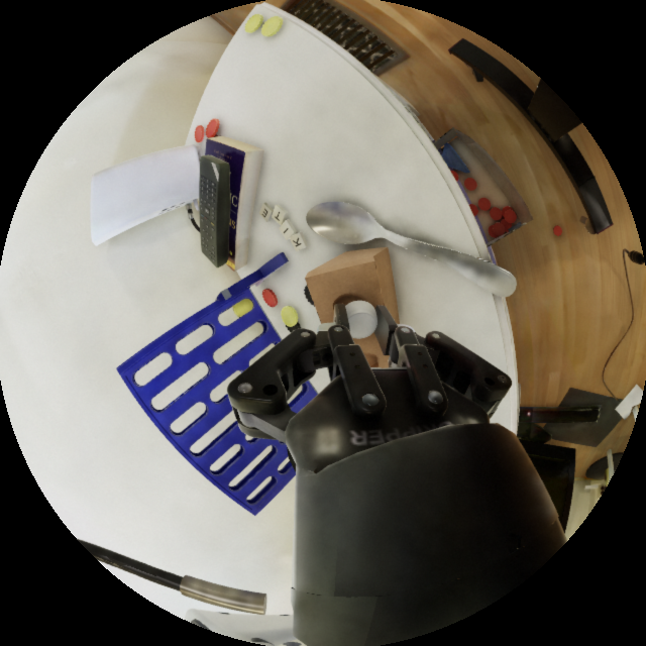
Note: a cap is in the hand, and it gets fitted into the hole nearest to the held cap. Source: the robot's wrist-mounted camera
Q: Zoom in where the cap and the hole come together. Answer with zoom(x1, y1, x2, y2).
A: zoom(290, 240, 400, 350)
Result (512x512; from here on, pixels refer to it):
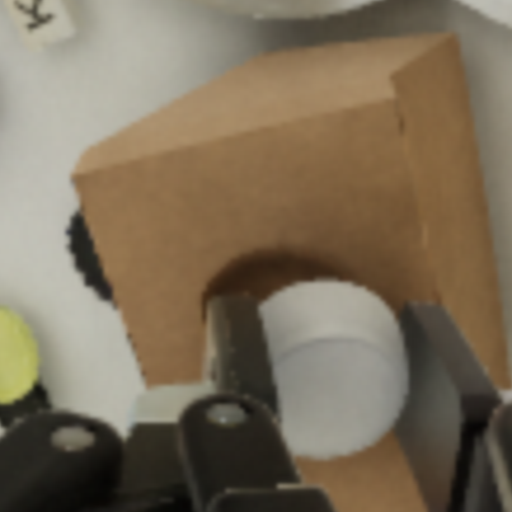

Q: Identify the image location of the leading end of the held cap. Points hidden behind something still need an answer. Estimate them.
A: (318, 351)

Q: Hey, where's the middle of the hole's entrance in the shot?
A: (282, 324)

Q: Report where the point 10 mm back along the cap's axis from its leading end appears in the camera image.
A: (327, 388)

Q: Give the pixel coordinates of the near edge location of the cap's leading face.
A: (319, 280)

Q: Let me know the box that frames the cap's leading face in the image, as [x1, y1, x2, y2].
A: [235, 280, 400, 417]

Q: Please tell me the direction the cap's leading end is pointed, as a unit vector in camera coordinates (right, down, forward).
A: [-0.01, -0.60, 0.80]

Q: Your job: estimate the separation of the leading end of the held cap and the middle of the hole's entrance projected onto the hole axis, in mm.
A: 12

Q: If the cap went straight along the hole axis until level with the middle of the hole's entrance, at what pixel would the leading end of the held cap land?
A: (317, 318)

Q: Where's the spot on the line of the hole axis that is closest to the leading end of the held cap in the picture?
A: (281, 357)

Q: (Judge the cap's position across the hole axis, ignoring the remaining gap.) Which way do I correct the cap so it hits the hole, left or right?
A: left

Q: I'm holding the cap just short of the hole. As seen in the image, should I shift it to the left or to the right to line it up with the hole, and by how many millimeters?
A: To the left, 6 mm

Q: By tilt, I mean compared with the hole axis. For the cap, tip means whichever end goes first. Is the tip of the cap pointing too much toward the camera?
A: Yes

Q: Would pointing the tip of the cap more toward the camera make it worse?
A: Yes
